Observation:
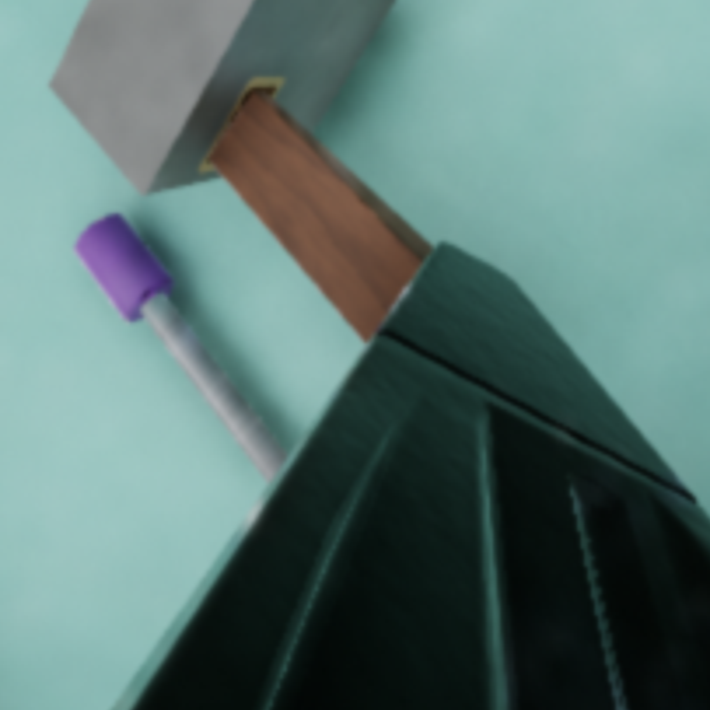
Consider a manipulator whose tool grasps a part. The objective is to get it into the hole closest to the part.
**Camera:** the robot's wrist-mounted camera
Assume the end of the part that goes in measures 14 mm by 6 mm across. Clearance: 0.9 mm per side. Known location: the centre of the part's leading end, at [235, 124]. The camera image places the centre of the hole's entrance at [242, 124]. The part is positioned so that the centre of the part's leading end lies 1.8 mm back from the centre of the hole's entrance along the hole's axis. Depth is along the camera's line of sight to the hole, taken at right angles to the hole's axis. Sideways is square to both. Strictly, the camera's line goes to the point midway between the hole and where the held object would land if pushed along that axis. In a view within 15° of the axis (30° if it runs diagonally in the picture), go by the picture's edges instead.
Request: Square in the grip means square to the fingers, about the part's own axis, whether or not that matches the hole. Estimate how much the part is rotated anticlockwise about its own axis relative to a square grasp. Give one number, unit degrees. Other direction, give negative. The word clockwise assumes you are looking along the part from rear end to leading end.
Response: -10

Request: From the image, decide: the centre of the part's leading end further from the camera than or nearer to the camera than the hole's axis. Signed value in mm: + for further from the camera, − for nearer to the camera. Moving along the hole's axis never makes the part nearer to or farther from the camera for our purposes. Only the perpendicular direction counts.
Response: -5

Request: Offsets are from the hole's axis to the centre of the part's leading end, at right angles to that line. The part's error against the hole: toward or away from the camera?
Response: Toward

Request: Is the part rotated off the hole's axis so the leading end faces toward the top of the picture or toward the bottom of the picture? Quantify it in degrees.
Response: 1 deg up

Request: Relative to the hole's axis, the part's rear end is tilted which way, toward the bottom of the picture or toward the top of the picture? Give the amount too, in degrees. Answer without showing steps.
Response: 1 deg down
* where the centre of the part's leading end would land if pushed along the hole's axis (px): [228, 117]
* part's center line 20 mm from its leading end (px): [319, 211]
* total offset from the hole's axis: 5 mm
